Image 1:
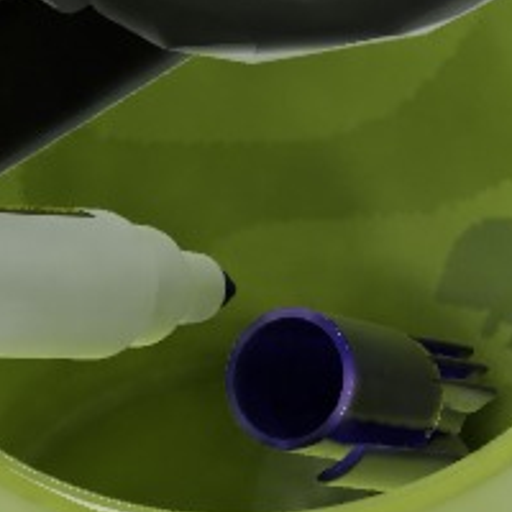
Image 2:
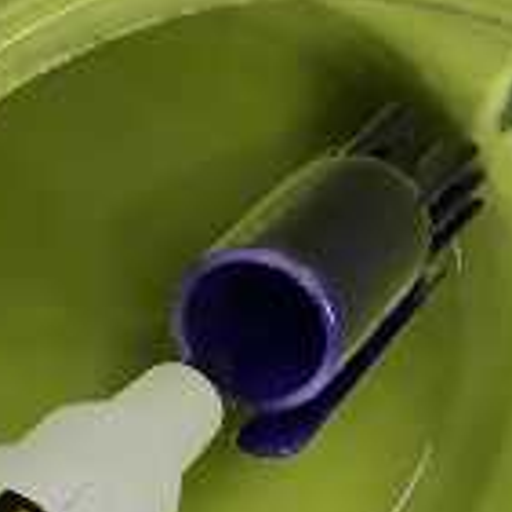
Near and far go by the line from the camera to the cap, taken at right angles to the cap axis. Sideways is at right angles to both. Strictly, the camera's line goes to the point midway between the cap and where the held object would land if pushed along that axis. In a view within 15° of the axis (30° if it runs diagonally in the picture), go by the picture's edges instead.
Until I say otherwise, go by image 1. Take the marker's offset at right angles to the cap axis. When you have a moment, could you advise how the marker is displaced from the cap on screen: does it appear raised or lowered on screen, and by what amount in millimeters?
Raised, 8.0 mm

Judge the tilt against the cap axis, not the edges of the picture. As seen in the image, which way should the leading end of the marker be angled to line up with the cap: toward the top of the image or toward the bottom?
bottom
